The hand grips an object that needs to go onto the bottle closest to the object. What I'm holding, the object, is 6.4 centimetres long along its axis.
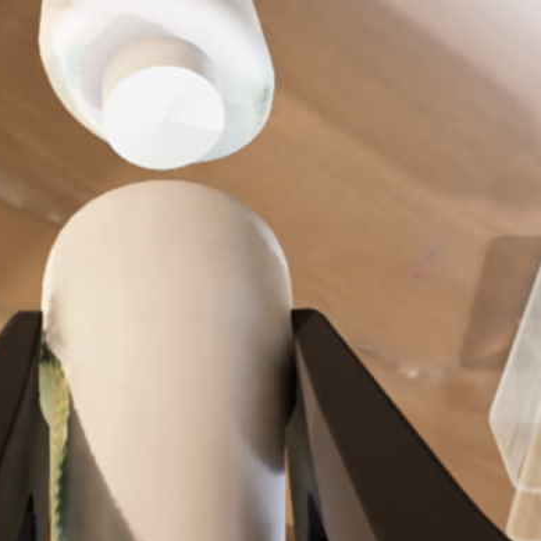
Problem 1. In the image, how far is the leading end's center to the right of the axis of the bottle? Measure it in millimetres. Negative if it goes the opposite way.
-1.4

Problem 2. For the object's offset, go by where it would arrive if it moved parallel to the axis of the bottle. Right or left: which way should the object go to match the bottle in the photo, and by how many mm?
Right, 1.4 mm

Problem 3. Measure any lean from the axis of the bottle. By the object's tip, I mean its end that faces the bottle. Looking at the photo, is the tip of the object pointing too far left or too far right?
It's pointing too far right.

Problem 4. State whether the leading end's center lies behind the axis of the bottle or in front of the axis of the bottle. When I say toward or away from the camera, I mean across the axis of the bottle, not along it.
in front
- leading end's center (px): (167, 276)
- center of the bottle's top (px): (163, 119)
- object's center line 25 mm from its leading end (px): (165, 504)
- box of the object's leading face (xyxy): [47, 178, 287, 367]
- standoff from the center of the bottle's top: 32.2 mm
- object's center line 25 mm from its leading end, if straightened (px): (187, 501)
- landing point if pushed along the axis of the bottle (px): (151, 100)
